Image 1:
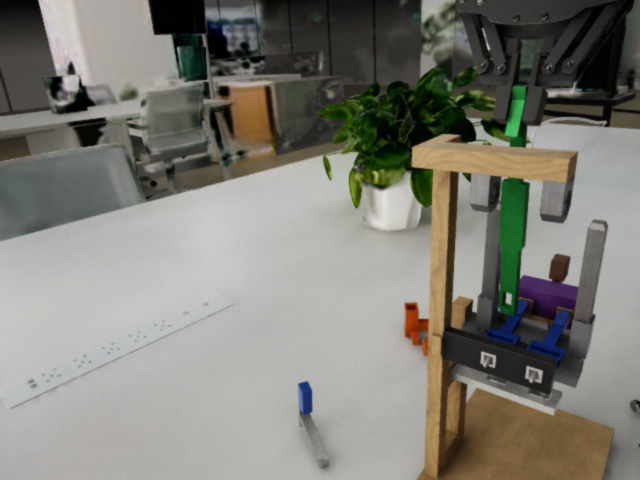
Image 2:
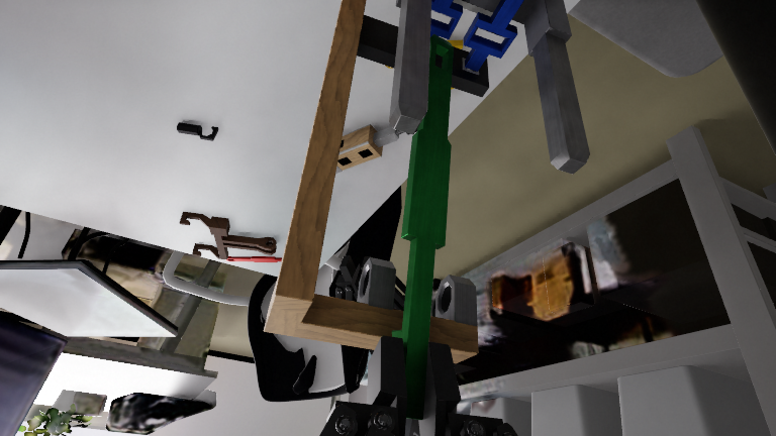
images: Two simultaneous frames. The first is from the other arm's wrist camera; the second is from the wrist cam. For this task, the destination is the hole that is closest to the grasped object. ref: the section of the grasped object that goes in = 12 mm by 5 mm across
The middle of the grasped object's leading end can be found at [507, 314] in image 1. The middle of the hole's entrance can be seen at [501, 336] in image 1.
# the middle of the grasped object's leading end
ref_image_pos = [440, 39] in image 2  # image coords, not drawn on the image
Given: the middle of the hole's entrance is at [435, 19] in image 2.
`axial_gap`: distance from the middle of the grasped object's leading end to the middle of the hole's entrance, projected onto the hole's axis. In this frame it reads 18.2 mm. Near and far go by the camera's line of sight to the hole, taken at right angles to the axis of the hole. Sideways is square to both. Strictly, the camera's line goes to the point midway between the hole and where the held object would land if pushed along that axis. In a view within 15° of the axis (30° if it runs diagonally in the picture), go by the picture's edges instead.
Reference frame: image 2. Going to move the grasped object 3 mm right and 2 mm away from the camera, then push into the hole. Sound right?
Not yet. That move goes the wrong way. Swing the grasped object's back end 3° right and 6° towards the camera, pivoting on its leading end. Twist it 10° counterclockwise, as seen from its back end. Shift the grasped object 3 mm left and 2 mm away from the camera. Then slide it straight in.
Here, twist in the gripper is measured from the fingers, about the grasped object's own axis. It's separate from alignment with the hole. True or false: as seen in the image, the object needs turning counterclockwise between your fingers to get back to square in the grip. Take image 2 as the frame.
True
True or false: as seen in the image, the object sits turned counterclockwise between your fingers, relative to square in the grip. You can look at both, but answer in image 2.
False
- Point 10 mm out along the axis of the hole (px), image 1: [502, 325]
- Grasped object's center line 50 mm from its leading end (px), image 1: [511, 254]
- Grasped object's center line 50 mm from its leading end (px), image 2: [433, 126]
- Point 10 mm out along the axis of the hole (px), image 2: [434, 32]
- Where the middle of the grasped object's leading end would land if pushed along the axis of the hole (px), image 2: [441, 15]
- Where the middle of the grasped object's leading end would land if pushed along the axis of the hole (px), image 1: [505, 335]
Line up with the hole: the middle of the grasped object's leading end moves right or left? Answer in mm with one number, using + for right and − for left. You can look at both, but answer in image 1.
-2
